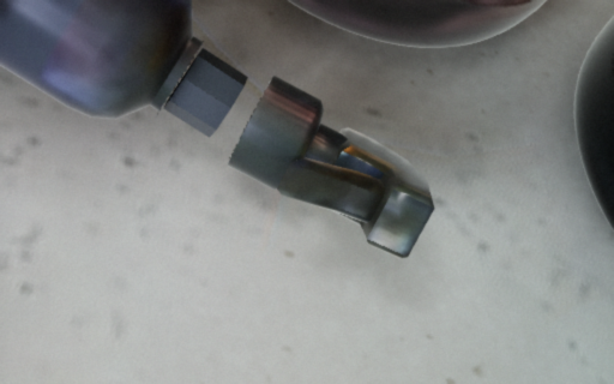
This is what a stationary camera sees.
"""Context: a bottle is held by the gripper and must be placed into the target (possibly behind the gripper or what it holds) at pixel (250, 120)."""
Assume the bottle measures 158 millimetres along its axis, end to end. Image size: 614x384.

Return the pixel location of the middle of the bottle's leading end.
[228, 107]
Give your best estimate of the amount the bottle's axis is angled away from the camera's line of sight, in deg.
86.2°
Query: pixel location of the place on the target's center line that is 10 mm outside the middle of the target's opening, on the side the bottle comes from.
[219, 104]
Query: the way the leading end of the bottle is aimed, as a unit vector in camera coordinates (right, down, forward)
[0.83, 0.53, 0.17]
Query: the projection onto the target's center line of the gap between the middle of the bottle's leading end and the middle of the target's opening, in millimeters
7.3 mm
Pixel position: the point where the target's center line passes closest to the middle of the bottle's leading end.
[228, 108]
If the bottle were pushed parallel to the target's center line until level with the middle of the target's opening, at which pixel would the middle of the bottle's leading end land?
[250, 119]
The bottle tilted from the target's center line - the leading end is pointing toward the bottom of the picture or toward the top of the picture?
down
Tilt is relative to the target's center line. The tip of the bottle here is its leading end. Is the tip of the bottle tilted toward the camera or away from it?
away
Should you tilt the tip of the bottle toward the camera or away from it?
toward
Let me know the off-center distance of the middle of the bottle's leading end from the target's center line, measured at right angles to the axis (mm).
0.7 mm
